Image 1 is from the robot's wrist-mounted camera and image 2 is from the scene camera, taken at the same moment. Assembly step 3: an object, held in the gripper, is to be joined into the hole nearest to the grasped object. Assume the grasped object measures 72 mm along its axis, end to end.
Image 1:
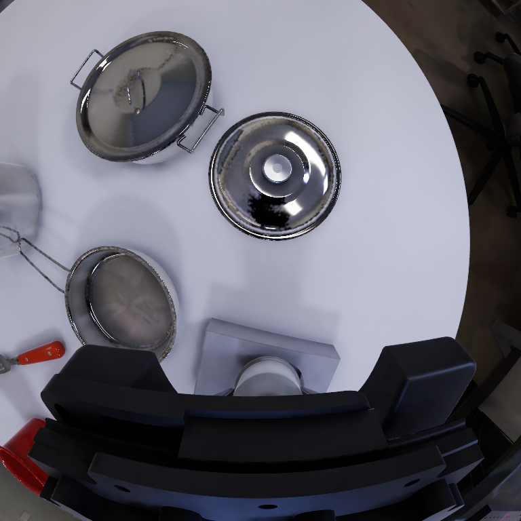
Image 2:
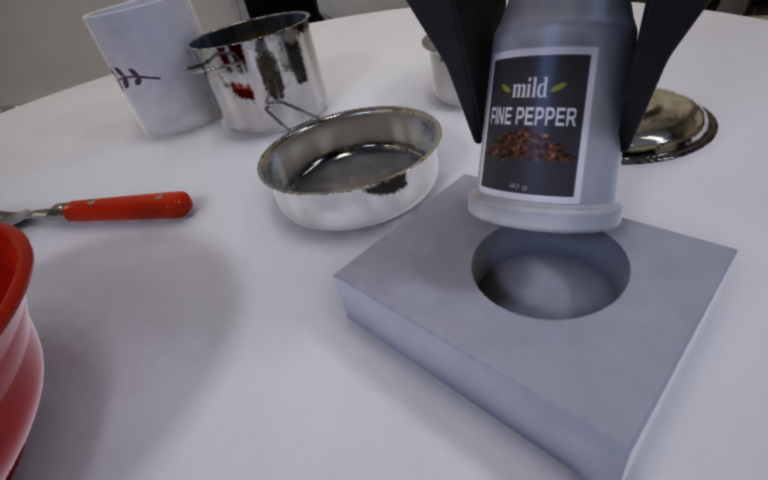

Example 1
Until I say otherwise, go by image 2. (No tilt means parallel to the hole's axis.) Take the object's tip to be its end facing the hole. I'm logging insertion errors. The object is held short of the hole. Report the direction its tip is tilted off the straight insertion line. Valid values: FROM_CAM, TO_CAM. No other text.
TO_CAM

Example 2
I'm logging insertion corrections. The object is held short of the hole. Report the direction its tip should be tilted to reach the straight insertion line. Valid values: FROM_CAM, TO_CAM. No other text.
FROM_CAM

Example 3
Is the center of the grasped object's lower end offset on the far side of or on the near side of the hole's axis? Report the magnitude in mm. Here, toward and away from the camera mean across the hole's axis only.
8 mm to the far side
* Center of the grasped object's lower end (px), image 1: (267, 388)
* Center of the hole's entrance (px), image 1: (272, 386)
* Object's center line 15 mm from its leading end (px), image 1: (267, 393)
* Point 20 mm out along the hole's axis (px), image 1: (274, 403)
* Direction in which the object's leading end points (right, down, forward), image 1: [0.01, 0.26, 0.96]
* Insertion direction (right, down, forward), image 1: [0.00, -0.16, 0.99]
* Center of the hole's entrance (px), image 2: (546, 262)
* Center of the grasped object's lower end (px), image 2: (540, 215)
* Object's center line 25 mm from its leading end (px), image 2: (551, 134)
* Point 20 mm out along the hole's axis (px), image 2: (549, 210)
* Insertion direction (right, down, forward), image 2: [0.18, 0.78, 0.60]
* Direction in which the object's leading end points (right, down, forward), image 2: [-0.03, 0.96, 0.28]
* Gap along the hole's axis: 12 mm
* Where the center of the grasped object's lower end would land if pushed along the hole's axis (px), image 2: (539, 245)
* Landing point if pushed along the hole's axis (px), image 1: (267, 378)

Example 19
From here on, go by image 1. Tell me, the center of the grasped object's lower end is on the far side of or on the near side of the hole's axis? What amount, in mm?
8 mm to the near side

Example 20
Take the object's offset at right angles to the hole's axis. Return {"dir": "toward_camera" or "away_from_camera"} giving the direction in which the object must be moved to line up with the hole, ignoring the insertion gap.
{"dir": "away_from_camera"}

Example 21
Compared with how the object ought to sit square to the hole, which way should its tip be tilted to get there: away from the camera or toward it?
Toward it
